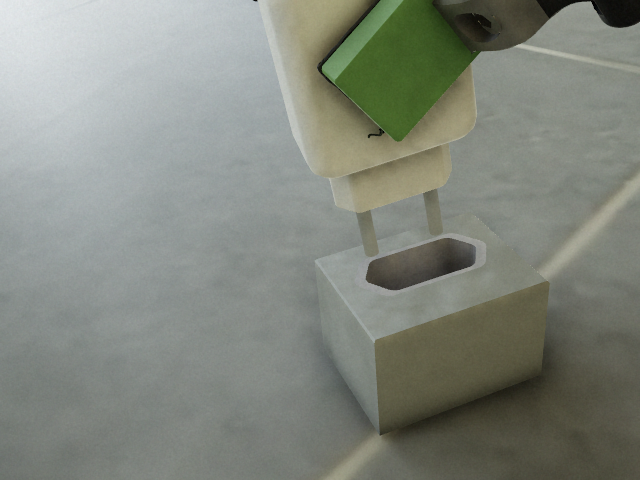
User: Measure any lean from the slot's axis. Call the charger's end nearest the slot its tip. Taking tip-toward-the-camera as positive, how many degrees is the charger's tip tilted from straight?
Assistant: -3 degrees
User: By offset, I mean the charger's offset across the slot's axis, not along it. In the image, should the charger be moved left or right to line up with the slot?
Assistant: Right
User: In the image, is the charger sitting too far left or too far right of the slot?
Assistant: Left
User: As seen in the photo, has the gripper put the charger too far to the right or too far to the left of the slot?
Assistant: It has put it too far to the left.
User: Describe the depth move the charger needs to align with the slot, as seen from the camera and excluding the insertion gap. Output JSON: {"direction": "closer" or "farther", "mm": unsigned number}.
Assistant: {"direction": "farther", "mm": 5}
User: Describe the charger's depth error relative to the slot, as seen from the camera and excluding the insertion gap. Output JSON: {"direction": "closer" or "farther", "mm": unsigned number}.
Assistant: {"direction": "closer", "mm": 5}
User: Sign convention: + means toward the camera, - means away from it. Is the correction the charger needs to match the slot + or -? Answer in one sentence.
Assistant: The correction is -.
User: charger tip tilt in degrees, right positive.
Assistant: 7
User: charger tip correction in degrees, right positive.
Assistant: -7
